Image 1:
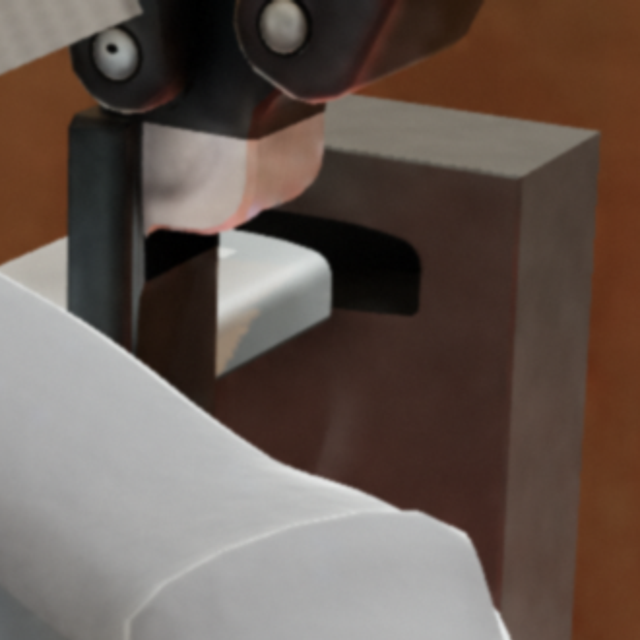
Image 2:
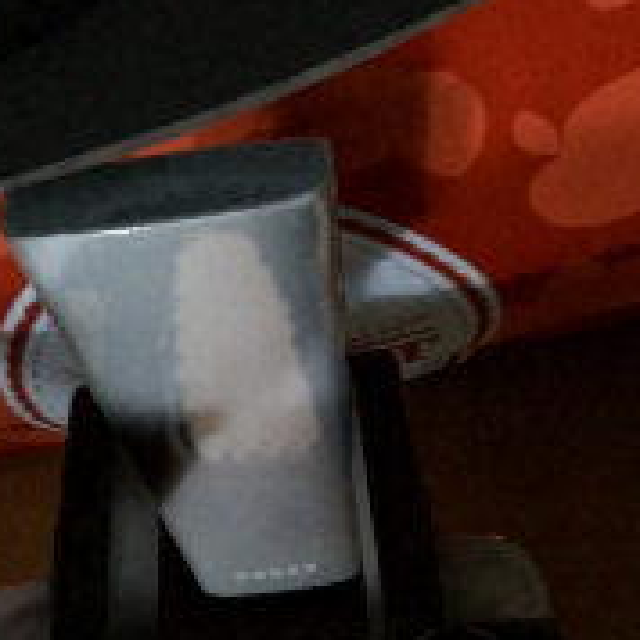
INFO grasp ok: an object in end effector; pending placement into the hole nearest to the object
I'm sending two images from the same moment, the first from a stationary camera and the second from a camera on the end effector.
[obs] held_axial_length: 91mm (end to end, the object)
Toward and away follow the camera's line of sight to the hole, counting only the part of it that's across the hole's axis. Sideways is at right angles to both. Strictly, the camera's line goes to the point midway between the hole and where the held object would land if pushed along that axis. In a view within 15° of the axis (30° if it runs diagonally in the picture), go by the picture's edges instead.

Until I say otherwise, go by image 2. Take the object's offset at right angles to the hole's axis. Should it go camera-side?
No.
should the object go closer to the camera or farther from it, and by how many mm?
farther from the camera, 2.2 mm
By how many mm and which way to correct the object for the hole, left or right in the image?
5.4 mm left
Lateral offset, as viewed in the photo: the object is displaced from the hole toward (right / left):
Right
